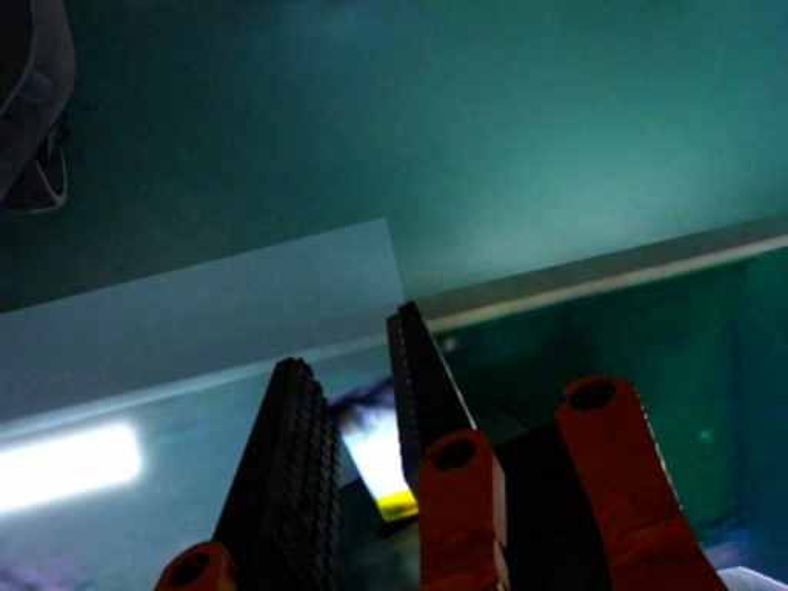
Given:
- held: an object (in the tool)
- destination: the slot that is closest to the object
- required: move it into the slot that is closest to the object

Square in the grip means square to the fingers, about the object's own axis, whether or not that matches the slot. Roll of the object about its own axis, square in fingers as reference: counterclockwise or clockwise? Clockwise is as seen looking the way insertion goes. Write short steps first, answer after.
Across its leading end, its midline runs from [387, 520] to [467, 497]
Square in the fingers, that would run from [385, 526] to [468, 491]
So it's rolled about 14° clockwise
=> Clockwise

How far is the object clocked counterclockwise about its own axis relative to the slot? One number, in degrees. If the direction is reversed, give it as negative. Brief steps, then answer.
Across its leading end, its midline runs from [387, 520] to [467, 497]
Matched to the slot, that would run from [386, 532] to [465, 486]
So it's rolled about 30° clockwise
=> -30

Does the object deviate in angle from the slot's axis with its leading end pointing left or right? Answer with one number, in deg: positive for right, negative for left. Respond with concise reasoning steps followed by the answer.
Leading end at [426, 509]
30 mm back along its center line: [370, 397]
If it were straight, that would be at [374, 398]
The difference has a component of 2.9 px left
At about 4.51 px/mm, that's 2.9 / 4.51 = 0.6 mm
Its rear end leans asin(0.6 / 30) = 1° that way, so its leading end points right
=> +1

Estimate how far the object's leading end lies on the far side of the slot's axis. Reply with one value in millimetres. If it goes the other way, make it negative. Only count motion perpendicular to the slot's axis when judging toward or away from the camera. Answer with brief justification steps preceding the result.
Leading end at [426, 509], slot at [417, 513]
Gap along the axis ≈ 1.2 mm
Pushed straight in, it lands at [428, 513]
Its miss has a component of 4.6 px closer to the camera
Scale that way ≈ 2.23 px/mm
Offset = 4.6 / 2.23 = 2.1 mm
=> -2.1

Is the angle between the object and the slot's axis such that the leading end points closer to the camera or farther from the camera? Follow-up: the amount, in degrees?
Closer, 4°

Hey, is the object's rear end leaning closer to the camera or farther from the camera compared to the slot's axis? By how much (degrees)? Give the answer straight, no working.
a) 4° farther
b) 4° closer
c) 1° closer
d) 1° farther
a

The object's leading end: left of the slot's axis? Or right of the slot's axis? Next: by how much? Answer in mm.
Right, 2.5 mm

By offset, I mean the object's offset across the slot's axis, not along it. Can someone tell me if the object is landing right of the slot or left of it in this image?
It's landing right of it.

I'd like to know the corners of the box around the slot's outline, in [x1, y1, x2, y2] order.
[374, 488, 459, 539]

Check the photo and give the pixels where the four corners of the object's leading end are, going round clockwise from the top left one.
[389, 514], [469, 491], [466, 503], [384, 526]

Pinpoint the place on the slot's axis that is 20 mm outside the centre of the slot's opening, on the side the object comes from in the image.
[383, 442]

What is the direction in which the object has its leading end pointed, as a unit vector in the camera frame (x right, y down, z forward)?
[0.43, 0.89, 0.18]

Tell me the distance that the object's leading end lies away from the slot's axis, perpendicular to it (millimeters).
3.2 mm

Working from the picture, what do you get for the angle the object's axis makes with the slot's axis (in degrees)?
4°
